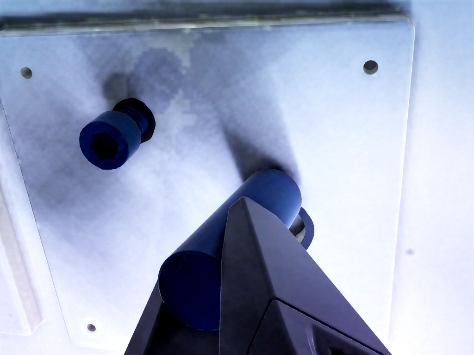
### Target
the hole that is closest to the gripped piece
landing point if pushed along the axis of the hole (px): [274, 190]
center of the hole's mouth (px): [274, 229]
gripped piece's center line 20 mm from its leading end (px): [248, 226]
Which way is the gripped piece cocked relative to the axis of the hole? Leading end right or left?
right
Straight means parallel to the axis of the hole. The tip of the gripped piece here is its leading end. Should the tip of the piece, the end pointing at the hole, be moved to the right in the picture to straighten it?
No
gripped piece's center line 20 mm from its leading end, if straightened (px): [260, 238]
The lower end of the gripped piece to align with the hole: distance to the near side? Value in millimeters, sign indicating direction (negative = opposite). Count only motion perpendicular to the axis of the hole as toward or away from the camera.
-11.8
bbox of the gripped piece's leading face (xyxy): [243, 168, 302, 224]
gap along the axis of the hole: 3.6 mm
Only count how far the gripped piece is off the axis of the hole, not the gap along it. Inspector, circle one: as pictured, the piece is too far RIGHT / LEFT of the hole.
Left
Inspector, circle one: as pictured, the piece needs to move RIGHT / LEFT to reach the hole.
Right
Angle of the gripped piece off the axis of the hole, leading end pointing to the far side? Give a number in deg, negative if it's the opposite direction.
5
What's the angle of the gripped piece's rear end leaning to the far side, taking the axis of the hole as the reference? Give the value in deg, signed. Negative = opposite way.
-5
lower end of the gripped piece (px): [272, 197]
